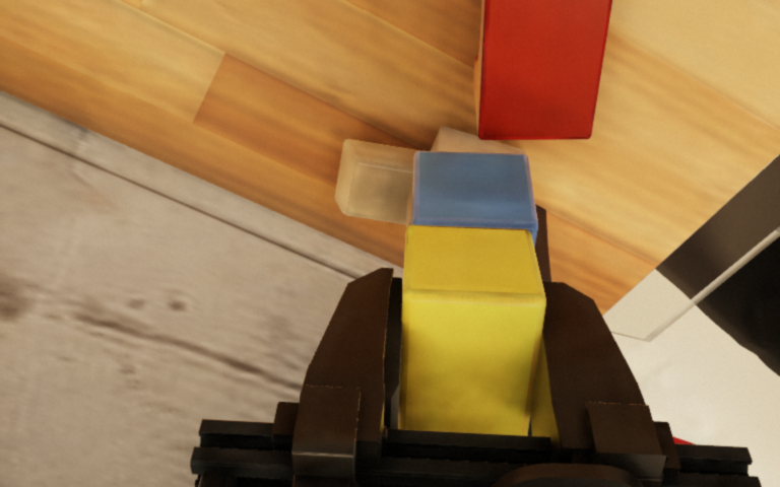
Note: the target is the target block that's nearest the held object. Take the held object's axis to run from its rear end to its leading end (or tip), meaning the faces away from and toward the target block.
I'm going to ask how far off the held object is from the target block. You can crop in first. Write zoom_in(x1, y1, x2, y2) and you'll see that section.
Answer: zoom_in(230, 117, 600, 487)
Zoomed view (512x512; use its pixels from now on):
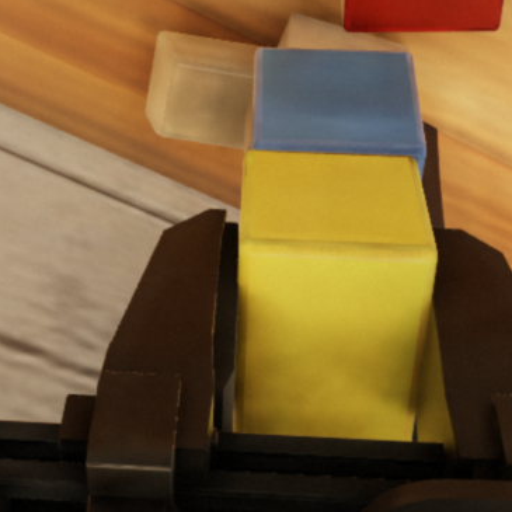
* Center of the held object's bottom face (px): [318, 297]
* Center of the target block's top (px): [326, 275]
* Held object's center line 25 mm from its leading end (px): [323, 394]
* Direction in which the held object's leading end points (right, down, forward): [0.04, -0.51, 0.86]
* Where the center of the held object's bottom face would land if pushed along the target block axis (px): [317, 275]
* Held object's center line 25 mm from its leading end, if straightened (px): [323, 414]
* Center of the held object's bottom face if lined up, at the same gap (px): [328, 298]

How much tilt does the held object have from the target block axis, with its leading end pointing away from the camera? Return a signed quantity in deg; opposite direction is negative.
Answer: 11

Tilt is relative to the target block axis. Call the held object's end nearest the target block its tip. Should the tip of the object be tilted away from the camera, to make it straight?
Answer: No

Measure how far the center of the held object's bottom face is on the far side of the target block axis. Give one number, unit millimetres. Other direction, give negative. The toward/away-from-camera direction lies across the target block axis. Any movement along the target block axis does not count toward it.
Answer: -0.2

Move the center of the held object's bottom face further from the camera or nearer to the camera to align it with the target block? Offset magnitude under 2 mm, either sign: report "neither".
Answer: neither

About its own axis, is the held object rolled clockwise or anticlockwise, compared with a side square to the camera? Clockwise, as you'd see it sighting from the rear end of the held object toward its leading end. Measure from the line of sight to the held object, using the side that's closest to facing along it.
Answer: Clockwise

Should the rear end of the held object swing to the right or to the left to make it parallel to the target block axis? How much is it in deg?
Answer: 0 degrees

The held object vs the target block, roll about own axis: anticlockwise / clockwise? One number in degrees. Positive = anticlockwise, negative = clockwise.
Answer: 1

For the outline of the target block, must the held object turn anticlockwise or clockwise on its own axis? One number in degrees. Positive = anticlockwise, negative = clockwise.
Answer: -1

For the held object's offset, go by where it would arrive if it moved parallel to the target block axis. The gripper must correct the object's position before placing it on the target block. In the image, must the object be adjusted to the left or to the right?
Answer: To the right
